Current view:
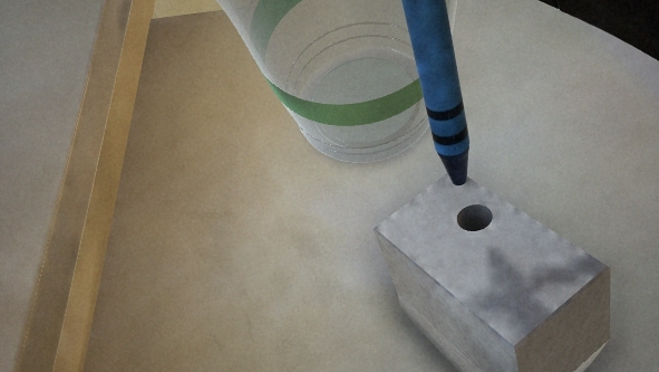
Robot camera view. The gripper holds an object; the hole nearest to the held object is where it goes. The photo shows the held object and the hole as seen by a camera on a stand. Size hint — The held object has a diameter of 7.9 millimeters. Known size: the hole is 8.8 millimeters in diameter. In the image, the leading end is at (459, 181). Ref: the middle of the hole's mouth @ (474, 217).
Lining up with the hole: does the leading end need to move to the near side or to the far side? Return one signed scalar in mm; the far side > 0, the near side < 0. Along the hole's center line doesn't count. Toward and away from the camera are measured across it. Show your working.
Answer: Leading end at (459, 181), hole at (474, 217)
Gap along the axis ≈ 11.6 mm
Pushed straight in, it lands at (466, 213)
Its miss has a component of 6.0 px to the far side
Scale that way ≈ 2.98 px/mm
Offset = 6.0 / 2.98 = 2.0 mm
Answer: -2.0
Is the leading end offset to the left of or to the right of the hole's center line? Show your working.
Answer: Leading end at (459, 181), hole at (474, 217)
Gap along the axis ≈ 11.6 mm
Pushed straight in, it lands at (466, 213)
Its miss has a component of 6.5 px left
Scale that way ≈ 4.09 px/mm
Offset = 6.5 / 4.09 = 1.6 mm
Answer: left
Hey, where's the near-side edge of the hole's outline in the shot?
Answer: (477, 230)
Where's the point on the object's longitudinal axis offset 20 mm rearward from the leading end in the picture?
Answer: (447, 118)
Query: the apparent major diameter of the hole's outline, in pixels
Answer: 36 px
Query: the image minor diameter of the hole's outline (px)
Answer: 26 px
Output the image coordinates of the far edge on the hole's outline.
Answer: (471, 205)
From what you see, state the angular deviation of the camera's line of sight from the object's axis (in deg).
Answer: 44°
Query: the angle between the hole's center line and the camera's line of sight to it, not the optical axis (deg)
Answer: 42°
